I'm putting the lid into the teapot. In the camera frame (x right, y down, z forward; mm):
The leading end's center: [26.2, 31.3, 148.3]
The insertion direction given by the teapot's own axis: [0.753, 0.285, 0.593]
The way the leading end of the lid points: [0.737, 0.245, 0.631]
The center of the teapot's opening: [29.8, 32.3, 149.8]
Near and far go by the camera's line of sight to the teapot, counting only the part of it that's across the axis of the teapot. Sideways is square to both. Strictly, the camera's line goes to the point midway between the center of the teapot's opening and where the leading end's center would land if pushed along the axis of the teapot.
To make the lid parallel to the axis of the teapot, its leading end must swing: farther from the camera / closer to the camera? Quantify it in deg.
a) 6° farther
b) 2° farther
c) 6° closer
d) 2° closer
d
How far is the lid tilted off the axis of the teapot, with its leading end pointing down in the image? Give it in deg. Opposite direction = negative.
-2
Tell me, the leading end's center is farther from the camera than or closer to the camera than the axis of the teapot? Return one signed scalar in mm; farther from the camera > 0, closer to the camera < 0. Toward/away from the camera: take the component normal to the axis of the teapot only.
1
